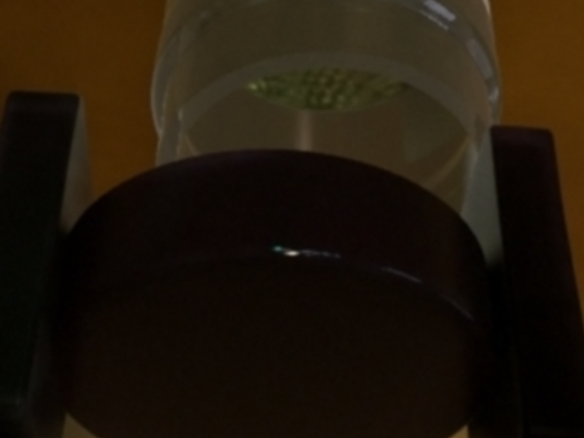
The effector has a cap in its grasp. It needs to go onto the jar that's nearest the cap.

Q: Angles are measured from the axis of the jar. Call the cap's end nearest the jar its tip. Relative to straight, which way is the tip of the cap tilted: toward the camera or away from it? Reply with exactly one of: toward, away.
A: toward

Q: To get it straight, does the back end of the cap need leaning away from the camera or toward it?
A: Toward the camera

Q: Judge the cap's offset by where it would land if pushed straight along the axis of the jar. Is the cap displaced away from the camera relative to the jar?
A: Yes

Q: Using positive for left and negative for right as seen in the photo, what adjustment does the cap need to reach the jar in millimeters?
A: -5 mm

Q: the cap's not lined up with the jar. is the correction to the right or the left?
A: to the right
